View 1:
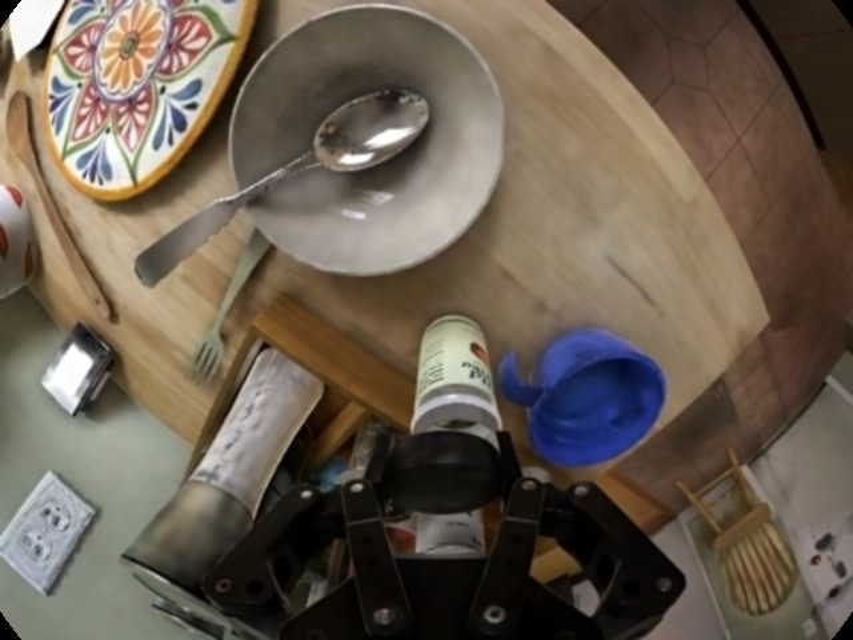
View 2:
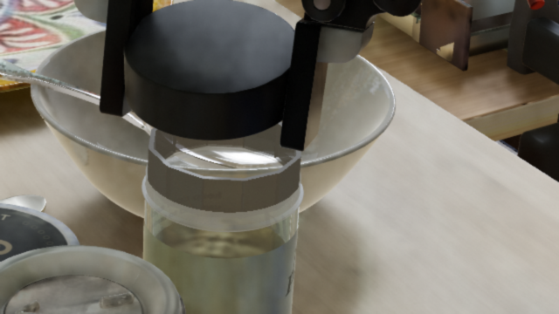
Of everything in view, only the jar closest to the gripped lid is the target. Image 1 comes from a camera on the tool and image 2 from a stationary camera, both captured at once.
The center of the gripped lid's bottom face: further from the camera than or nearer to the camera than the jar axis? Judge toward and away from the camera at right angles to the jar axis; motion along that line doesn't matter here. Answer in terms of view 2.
Further

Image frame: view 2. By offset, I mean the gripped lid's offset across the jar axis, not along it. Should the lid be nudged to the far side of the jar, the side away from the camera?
No

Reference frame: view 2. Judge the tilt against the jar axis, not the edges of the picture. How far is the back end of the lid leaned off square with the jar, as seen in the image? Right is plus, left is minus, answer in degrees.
-2.2°

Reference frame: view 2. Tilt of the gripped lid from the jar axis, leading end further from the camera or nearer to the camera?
Further

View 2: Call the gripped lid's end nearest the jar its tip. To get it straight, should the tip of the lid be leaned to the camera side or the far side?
Lean it 9.1° to the camera side.
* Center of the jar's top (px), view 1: [457, 450]
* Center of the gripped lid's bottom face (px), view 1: [443, 463]
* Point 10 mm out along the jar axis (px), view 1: [457, 466]
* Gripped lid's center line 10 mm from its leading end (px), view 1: [443, 482]
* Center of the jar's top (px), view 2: [225, 142]
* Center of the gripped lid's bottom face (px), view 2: [212, 88]
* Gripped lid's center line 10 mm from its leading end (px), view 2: [212, 59]
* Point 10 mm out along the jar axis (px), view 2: [227, 112]
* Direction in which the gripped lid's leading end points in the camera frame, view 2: [-0.03, 0.80, 0.60]
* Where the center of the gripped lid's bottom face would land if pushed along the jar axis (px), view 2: [210, 129]
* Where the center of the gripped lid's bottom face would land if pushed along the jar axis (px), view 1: [443, 442]

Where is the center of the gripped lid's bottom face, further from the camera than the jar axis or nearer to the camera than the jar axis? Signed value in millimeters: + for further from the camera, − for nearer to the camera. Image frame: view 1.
-6.5

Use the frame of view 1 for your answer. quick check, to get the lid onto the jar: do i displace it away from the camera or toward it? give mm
away from the camera, 6.5 mm

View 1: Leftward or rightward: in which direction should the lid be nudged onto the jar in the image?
Rightward

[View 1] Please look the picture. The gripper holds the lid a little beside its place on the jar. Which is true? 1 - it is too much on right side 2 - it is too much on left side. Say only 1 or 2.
2

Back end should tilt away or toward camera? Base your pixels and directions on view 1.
toward
